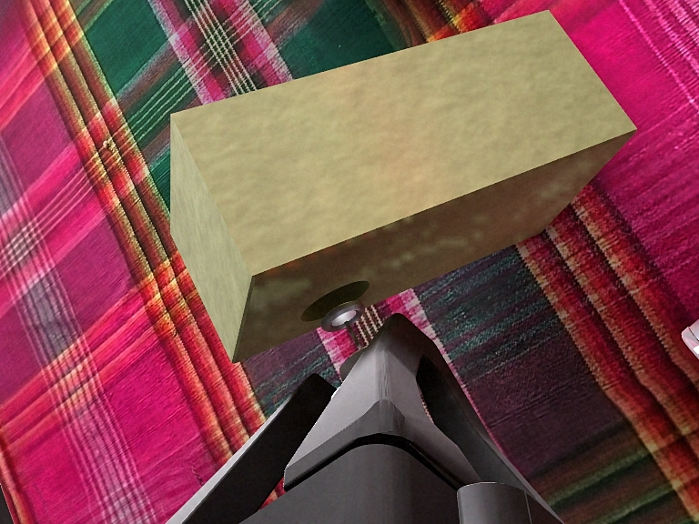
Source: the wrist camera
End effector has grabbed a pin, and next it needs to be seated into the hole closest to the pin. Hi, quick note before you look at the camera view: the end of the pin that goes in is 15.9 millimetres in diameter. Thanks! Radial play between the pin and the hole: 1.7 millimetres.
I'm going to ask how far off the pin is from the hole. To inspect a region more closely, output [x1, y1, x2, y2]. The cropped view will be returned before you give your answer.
[250, 220, 390, 360]
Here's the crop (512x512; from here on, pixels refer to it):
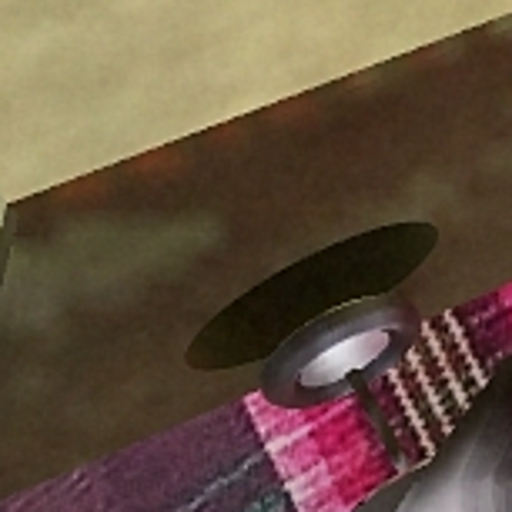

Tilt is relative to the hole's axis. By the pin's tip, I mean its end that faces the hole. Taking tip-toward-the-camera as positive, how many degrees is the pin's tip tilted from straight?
-6 degrees

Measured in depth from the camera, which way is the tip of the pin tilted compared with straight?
Away from the camera

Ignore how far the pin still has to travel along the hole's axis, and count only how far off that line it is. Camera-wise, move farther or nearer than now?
Nearer
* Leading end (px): (329, 332)
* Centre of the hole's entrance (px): (312, 297)
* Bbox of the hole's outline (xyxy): [185, 221, 437, 370]
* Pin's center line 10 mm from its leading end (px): (395, 450)
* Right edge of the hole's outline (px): (437, 230)
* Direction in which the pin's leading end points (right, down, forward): [-0.46, -0.80, 0.39]

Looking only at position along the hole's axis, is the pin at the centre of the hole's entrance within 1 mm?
Yes
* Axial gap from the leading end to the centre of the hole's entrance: 0.0007 m
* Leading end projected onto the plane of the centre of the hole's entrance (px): (325, 324)
